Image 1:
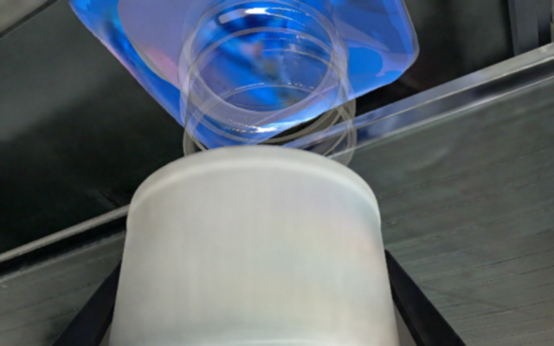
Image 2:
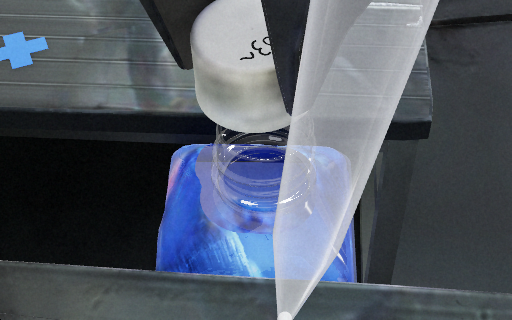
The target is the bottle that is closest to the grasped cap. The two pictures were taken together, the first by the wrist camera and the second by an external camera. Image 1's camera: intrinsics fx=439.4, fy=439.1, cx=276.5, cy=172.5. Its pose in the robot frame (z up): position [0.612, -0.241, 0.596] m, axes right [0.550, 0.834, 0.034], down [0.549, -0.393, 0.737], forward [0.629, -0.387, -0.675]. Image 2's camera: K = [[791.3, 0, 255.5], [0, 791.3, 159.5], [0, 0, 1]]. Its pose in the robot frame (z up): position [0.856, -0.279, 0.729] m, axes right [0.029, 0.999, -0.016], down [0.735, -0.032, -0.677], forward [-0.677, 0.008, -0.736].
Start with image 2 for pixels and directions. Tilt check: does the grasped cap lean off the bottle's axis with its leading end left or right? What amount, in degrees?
Right, 2°
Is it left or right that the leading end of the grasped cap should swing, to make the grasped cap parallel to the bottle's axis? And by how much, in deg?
Left, 2°
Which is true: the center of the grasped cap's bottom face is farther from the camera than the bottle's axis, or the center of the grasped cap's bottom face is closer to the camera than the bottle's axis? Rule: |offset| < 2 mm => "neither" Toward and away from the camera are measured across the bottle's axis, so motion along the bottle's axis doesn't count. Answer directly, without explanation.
neither
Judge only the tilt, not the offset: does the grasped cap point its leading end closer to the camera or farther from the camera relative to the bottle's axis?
Farther
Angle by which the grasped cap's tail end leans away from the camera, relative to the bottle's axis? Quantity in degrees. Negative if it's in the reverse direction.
-4
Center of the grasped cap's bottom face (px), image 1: (255, 223)
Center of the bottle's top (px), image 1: (270, 152)
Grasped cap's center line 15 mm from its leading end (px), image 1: (255, 311)
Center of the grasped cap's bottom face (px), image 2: (257, 87)
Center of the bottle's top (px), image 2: (265, 125)
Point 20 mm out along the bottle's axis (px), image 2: (264, 82)
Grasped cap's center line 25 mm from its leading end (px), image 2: (252, 30)
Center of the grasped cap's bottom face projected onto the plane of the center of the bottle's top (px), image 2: (257, 123)
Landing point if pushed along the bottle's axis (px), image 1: (255, 153)
